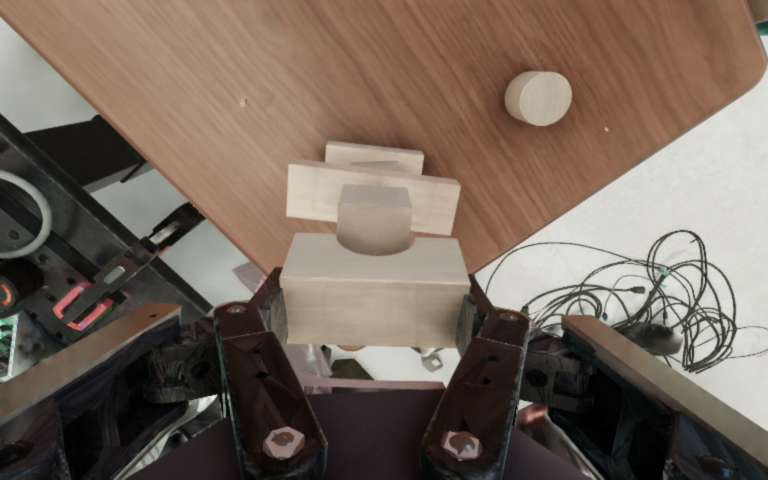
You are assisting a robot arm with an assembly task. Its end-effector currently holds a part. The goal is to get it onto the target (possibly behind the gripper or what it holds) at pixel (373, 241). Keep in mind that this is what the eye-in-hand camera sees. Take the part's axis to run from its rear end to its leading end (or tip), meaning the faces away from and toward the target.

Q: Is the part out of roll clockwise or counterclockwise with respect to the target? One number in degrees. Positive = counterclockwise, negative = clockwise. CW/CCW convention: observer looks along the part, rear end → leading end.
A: 1.0
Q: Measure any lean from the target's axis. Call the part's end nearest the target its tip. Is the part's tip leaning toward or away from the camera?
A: It's leaning toward the camera.
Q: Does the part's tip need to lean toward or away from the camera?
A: It needs to lean away from the camera.
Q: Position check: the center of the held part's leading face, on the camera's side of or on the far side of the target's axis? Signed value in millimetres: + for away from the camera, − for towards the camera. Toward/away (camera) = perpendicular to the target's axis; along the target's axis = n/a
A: 8
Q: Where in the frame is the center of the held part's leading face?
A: (375, 266)
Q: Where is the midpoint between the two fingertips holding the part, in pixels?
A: (374, 290)
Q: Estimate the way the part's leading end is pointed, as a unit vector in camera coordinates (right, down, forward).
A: [0.00, -0.53, 0.85]
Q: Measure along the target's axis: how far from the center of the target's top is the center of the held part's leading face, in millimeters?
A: 5 mm
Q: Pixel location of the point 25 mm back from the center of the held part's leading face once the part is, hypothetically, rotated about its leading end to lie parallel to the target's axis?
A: (374, 299)
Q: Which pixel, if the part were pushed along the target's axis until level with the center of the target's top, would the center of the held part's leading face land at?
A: (375, 260)
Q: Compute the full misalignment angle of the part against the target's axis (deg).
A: 8.9°
